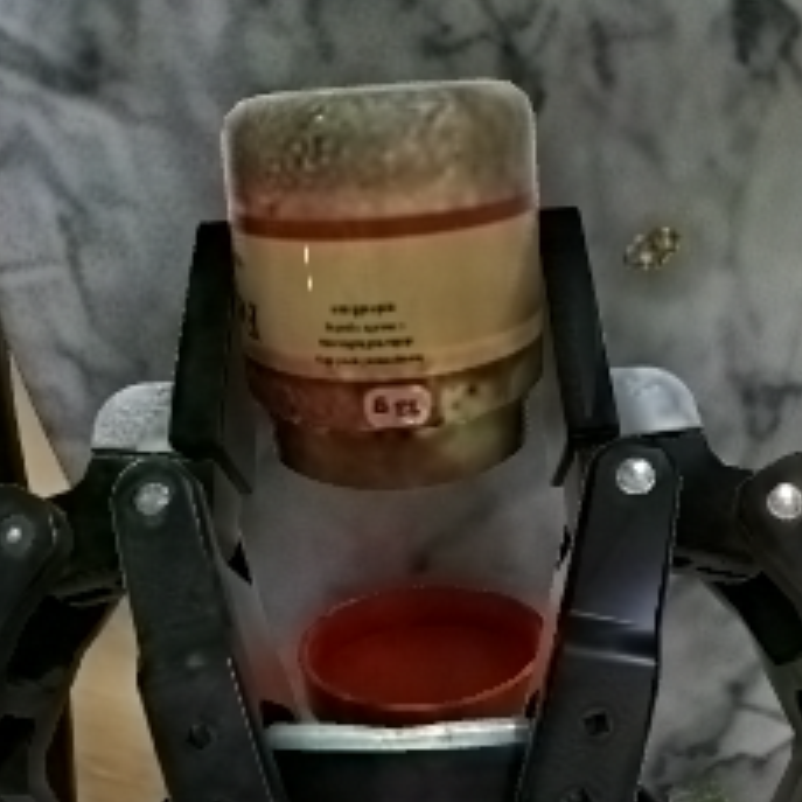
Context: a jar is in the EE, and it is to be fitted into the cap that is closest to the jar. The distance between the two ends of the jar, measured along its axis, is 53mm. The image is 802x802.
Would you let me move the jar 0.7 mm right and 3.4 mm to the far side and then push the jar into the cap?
No. Swing the jar's tail end 6 degrees to the far side, pivoting on its leading end. Then make that move, and slide it straight in.
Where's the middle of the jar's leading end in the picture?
(400, 431)
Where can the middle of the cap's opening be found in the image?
(423, 639)
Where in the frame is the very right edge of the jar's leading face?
(527, 420)
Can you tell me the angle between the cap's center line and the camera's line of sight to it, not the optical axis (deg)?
59
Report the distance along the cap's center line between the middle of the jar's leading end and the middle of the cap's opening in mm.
40.4 mm
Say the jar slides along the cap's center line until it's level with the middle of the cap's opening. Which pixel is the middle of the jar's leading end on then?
(420, 650)
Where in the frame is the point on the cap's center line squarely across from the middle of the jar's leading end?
(404, 425)
